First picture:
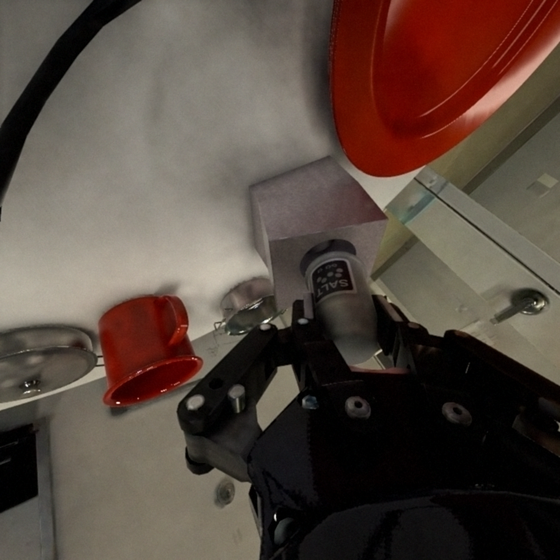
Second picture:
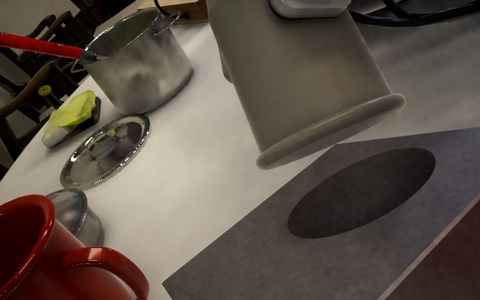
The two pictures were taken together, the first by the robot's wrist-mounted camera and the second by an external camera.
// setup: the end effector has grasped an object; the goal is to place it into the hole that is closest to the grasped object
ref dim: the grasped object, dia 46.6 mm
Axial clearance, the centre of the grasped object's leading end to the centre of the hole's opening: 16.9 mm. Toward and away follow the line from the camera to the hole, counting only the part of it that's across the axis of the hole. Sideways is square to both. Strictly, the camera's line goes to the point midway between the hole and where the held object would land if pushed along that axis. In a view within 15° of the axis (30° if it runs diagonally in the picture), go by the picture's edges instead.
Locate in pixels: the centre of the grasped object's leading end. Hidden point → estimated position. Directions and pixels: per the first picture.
(335, 276)
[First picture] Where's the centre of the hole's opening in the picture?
(327, 262)
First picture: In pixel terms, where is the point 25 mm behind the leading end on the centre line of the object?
(339, 297)
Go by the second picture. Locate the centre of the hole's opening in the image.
(357, 190)
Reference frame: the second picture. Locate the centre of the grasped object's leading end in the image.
(332, 141)
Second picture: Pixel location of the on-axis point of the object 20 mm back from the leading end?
(304, 79)
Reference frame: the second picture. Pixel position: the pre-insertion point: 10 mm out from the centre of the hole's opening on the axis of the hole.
(342, 161)
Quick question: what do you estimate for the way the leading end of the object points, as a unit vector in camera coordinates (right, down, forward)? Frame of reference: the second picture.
[0.39, 0.91, -0.12]
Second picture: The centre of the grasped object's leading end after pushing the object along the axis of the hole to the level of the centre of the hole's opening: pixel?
(358, 189)
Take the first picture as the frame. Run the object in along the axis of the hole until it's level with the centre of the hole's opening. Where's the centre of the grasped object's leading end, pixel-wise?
(328, 261)
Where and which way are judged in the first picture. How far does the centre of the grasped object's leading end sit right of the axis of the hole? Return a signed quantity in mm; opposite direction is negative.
0.3
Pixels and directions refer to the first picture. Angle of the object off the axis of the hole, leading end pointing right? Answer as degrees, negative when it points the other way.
7
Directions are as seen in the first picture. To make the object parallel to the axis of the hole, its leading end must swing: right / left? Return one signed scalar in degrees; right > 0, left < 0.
-7
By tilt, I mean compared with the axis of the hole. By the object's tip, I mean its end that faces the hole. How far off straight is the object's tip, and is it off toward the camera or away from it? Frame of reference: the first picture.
18°, away from the camera
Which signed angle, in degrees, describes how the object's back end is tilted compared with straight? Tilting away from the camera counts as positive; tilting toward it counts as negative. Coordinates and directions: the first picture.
-18°
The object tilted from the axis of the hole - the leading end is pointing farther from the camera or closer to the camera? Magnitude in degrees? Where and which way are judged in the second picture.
19° closer
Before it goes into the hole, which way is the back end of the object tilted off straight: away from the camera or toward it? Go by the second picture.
The back end is tilted 19° away from the camera.
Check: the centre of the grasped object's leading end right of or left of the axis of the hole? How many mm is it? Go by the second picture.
0.5 mm right
